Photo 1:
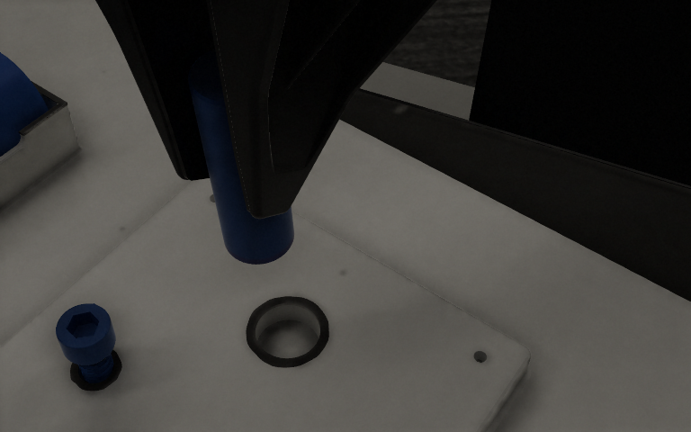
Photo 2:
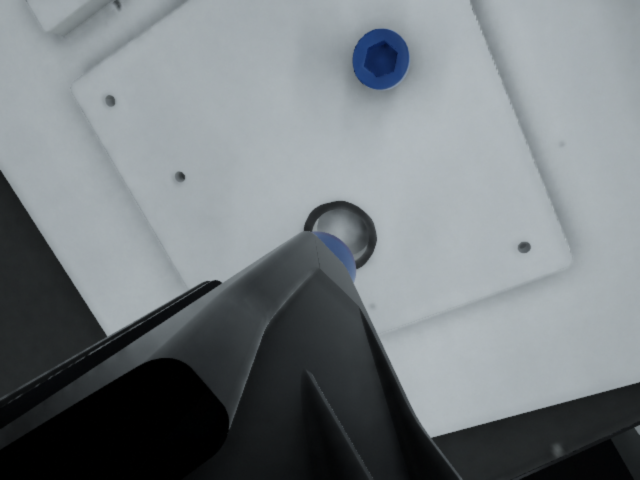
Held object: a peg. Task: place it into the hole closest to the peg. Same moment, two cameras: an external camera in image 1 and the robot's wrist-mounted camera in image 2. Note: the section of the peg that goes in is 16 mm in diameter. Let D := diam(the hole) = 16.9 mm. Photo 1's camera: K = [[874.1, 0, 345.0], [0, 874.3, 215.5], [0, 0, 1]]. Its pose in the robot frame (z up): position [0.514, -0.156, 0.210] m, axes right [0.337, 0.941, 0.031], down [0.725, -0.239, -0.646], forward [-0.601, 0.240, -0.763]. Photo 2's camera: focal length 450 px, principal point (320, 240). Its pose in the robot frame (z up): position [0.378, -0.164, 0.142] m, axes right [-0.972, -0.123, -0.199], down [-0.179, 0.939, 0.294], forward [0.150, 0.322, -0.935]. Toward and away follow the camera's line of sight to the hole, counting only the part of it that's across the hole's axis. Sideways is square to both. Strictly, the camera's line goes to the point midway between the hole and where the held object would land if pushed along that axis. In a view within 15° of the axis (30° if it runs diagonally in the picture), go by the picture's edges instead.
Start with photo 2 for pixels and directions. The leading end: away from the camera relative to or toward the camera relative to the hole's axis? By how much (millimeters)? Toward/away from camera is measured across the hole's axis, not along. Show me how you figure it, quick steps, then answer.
Photo 2: leading end at (318, 268), hole at (339, 237)
Photo 1: leading end at (259, 236), hole at (287, 330)
Let g be the gap along the axis, d the offset away from photo 2's camera, and s the offset to the right in photo 2
s ≈ -0.8 mm
In photo 2 it looks 7.8 mm out along the axis: 0.33 g + 0.94 d + 0.01 s = 7.8
In photo 1 it looks 21.3 mm out along the axis: 0.54 g - 0.06 d + 0.84 s = 21.3
Solving: g = 40.0 mm, d = -5.8 mm
Answer: toward, 5.8 mm
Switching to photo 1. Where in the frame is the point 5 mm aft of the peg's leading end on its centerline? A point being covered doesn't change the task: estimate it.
(257, 223)
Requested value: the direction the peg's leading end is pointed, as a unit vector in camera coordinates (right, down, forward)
[0.02, 0.61, 0.79]
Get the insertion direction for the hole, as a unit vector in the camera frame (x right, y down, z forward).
[-0.03, 0.65, 0.76]
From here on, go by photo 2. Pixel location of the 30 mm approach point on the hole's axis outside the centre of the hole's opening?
(319, 274)
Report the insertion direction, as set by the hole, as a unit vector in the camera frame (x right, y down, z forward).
[0.20, -0.29, 0.93]
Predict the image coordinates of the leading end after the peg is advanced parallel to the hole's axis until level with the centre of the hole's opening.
(346, 219)
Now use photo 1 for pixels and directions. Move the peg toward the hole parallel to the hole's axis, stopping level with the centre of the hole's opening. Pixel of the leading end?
(266, 332)
